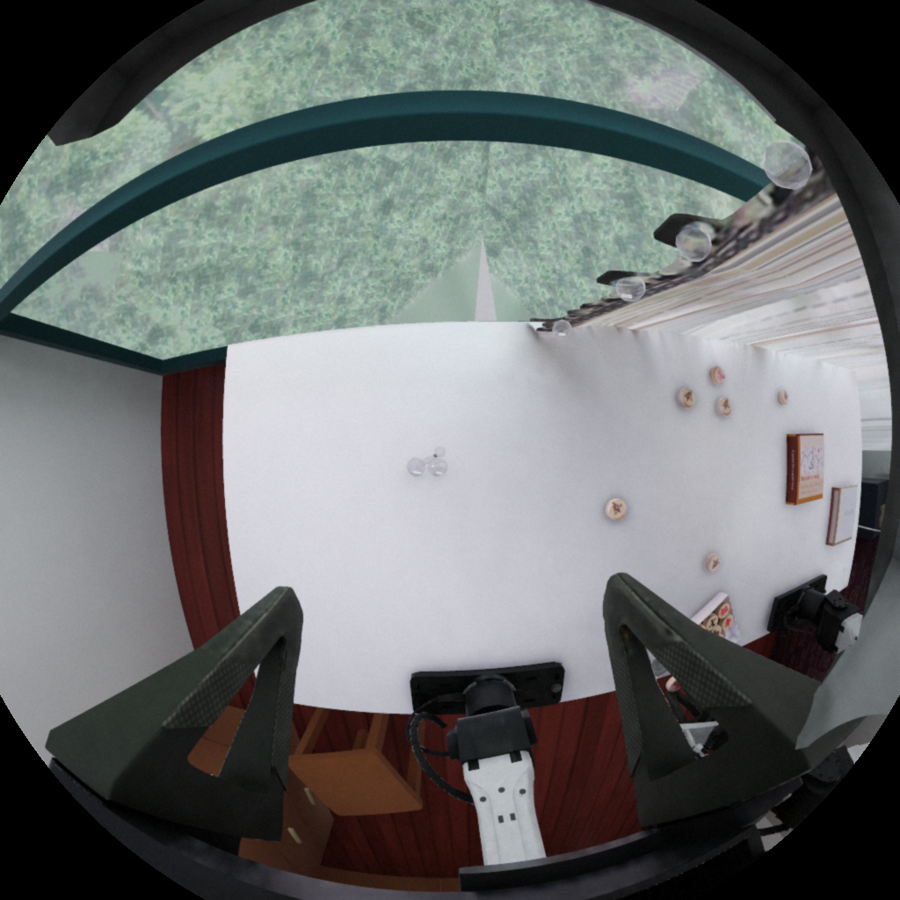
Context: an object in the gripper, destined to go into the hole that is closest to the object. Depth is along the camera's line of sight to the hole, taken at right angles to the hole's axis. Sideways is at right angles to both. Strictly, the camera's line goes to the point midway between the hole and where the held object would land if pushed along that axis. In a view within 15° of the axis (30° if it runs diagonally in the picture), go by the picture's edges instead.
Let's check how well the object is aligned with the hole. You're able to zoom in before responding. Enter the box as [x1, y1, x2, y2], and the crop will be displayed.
[610, 620, 710, 720]
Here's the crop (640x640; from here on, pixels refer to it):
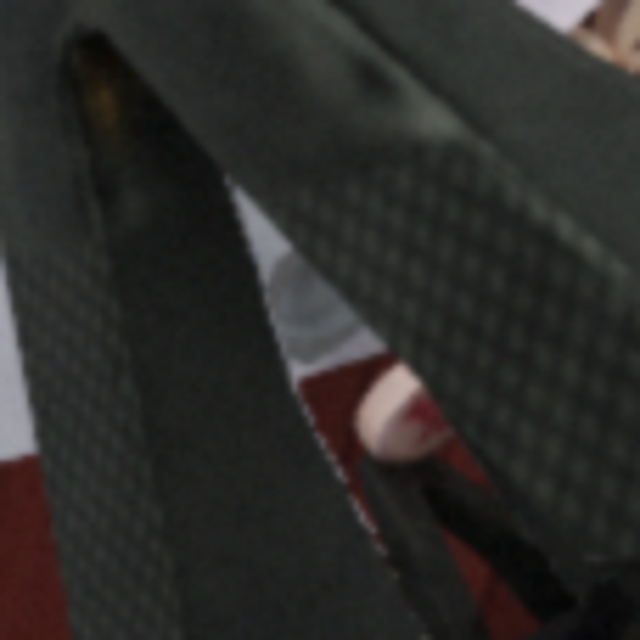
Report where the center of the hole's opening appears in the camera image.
(334, 286)
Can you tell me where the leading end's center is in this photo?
(407, 392)
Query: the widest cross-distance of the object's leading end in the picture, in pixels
128 px
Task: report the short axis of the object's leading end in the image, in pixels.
62 px
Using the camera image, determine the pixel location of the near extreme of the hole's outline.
(306, 258)
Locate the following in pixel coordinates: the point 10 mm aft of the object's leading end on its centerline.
(429, 420)
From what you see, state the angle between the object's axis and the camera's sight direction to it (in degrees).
56.1 deg
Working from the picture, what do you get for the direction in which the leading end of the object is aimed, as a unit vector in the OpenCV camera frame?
[0.02, -0.11, 0.99]
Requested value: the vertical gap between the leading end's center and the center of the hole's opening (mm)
43 mm
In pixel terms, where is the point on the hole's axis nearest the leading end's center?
(432, 384)
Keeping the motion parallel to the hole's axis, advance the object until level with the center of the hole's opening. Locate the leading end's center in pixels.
(310, 293)
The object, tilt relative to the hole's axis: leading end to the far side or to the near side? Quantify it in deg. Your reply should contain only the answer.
Near side, 3.2 deg
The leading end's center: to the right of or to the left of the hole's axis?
Left
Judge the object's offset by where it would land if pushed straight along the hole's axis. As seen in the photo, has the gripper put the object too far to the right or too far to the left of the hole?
It has put it too far to the left.
